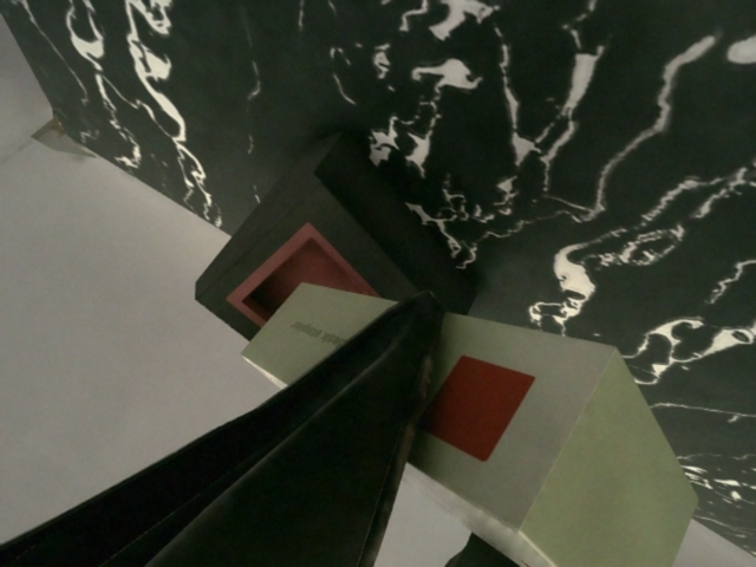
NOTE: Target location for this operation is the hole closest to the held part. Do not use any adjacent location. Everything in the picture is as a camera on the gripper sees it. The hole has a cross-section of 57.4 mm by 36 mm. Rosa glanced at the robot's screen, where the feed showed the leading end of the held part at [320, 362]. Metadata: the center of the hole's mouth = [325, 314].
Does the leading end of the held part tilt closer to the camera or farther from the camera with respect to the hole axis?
Farther
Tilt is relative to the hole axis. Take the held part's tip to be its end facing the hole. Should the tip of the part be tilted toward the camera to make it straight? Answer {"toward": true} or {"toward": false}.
{"toward": true}
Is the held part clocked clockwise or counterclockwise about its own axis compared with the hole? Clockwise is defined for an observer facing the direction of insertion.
Clockwise
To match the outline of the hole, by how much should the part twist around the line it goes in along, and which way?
Anticlockwise, 3°.
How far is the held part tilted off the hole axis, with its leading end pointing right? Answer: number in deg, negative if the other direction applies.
-21
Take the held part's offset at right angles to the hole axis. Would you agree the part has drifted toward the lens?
No
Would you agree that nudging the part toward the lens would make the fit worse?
No
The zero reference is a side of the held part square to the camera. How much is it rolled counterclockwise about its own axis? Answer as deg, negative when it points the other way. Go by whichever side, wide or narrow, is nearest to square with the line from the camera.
-14
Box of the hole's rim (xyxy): [240, 236, 399, 381]
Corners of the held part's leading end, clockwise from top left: [301, 281], [387, 370], [338, 437], [238, 353]
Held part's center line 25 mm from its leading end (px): [358, 380]
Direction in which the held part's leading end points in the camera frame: [-0.57, -0.09, 0.81]
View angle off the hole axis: 30°
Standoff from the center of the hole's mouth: 23 mm
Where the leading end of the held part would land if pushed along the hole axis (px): [308, 332]
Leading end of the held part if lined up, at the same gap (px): [340, 342]
